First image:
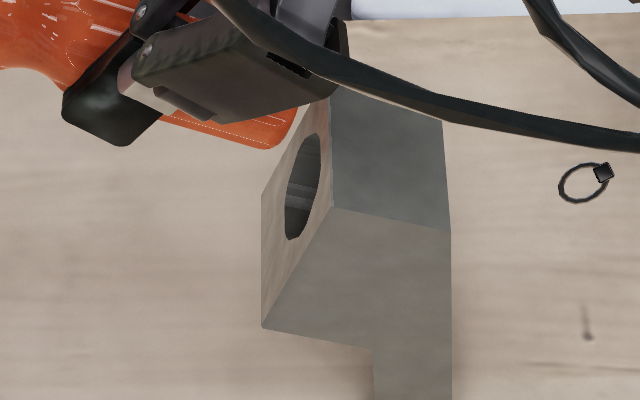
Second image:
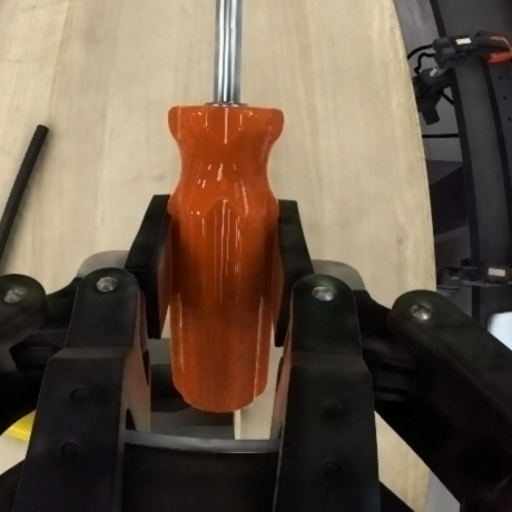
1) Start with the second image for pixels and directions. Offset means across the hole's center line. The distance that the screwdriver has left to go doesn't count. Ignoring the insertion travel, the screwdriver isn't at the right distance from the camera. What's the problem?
It's too close to the camera.
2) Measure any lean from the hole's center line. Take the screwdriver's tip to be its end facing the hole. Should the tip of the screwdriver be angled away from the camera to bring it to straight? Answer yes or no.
no
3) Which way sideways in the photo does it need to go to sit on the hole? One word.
left
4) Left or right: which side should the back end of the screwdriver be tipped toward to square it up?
Left
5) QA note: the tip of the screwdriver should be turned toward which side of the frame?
Right
